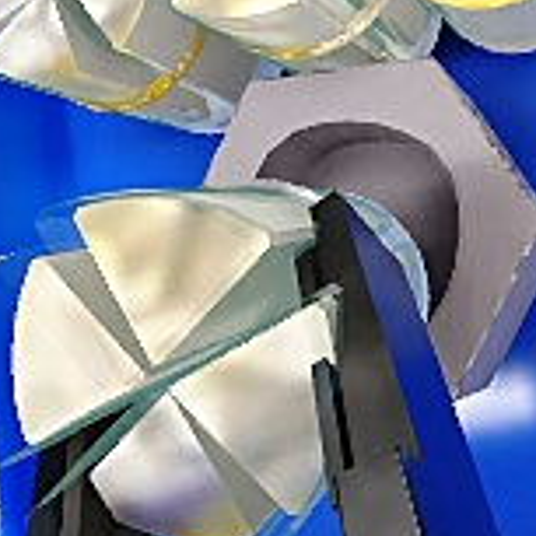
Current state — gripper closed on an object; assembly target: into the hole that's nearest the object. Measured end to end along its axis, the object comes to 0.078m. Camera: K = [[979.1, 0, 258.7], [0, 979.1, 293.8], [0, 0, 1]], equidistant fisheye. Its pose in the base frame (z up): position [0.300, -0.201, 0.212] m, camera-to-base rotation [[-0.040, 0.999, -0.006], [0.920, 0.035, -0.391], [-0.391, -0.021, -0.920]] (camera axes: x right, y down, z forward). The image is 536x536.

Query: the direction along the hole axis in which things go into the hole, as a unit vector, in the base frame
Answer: [0.00, 0.00, -1.00]
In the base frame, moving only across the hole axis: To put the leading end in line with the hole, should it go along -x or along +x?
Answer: -x
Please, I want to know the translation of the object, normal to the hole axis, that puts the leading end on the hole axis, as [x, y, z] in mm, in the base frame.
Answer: [-11.1, 0.4, 0.0]
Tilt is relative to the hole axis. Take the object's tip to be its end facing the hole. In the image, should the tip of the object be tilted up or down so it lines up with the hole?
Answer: down
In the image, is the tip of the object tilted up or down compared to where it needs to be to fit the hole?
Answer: up
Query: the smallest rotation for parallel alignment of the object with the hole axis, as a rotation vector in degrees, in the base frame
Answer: [4, -9, 0]
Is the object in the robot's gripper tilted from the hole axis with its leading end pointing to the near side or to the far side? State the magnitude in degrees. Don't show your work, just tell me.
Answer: 5° to the far side
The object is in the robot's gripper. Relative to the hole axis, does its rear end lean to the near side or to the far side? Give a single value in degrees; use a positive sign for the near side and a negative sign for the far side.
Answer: +5
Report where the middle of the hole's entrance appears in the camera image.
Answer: (346, 233)
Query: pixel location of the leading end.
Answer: (327, 293)
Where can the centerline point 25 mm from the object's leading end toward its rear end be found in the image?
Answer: (283, 317)
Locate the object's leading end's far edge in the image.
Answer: (230, 278)
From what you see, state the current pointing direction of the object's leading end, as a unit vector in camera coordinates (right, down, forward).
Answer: [0.33, -0.14, 0.93]
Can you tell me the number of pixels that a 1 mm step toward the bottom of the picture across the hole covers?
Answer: 5.5
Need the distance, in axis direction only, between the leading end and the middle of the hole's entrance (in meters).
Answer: 0.0081
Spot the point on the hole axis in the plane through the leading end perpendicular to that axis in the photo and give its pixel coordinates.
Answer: (332, 230)
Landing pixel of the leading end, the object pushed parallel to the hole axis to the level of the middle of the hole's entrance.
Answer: (341, 294)
